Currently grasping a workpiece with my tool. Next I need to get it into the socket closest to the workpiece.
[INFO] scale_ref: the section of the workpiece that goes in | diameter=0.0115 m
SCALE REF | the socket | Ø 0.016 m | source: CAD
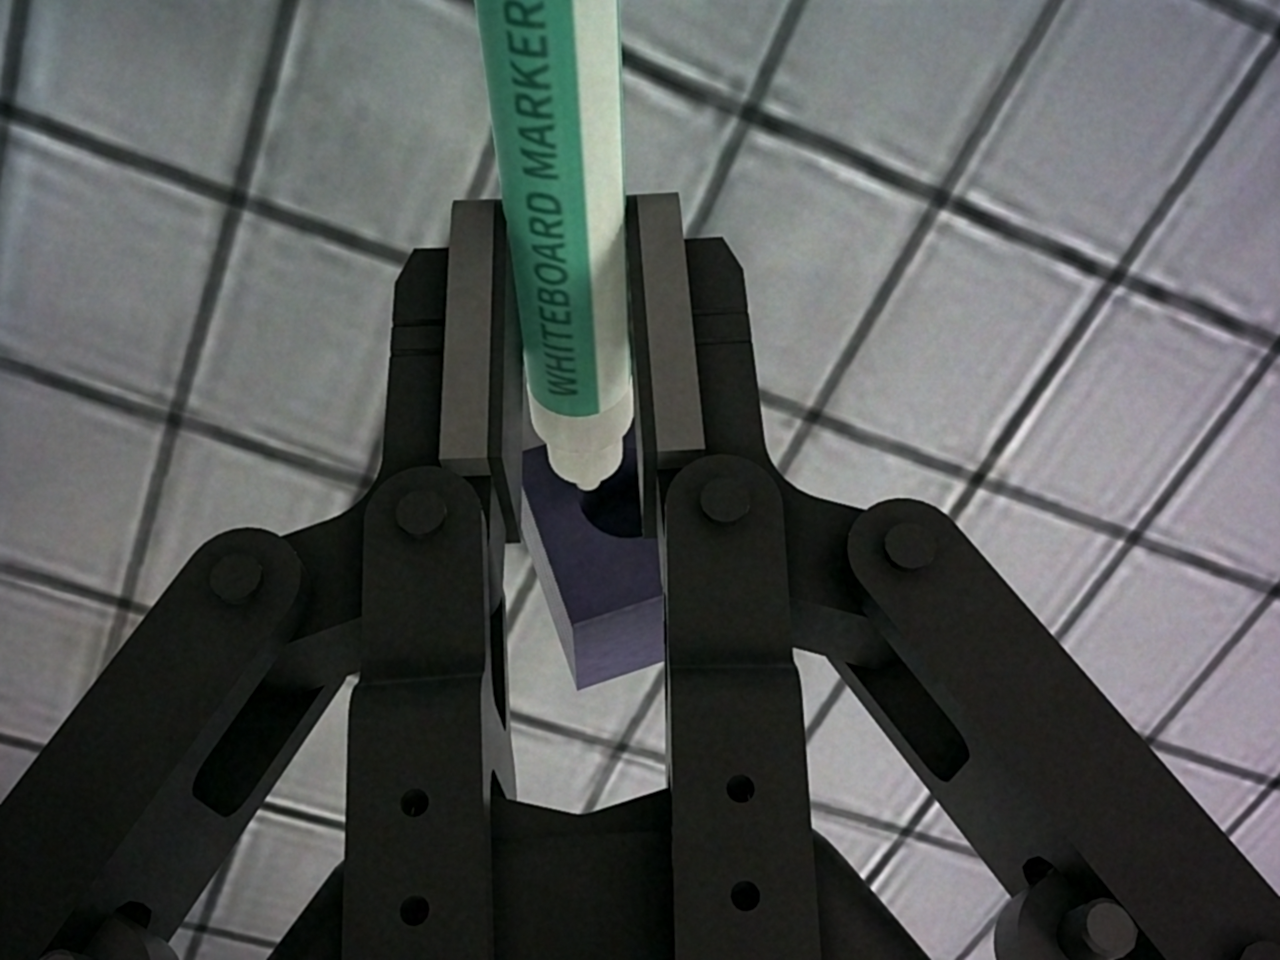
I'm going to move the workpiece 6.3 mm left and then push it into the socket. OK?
No. That move goes the wrong way. Swing the workpiece's rear end 8 deg toward the camera, pivoting on its leading end. Shift the workpiece 6.3 mm right. Then push it straight in.
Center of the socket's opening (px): (627, 492)
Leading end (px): (588, 486)
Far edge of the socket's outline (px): (627, 447)
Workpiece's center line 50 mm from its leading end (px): (569, 260)
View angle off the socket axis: 26 deg
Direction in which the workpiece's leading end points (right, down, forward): [0.01, 0.57, 0.82]
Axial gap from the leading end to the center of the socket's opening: 2.0 mm
